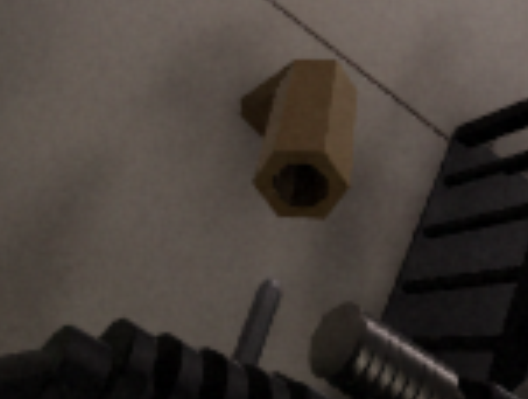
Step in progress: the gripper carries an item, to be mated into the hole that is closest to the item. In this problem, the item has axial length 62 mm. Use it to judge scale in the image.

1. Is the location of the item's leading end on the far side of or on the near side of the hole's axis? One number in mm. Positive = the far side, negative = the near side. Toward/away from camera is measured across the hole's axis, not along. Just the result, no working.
4
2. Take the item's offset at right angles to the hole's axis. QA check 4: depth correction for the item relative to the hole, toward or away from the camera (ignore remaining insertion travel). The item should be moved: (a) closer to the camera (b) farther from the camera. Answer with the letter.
a
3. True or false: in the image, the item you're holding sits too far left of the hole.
True
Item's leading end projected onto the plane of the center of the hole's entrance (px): (289, 194)
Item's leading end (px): (273, 282)
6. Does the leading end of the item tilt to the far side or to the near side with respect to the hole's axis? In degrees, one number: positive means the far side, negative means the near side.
-13
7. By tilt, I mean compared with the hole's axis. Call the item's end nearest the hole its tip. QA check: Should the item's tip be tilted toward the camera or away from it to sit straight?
The tip should be tilted 13° away from the camera.
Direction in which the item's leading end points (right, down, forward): [0.36, -0.71, 0.60]
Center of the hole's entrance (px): (300, 185)
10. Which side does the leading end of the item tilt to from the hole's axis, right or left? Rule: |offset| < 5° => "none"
Right
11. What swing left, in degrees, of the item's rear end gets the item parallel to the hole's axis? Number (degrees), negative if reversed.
-8
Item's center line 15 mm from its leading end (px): (253, 335)
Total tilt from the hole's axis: 15°
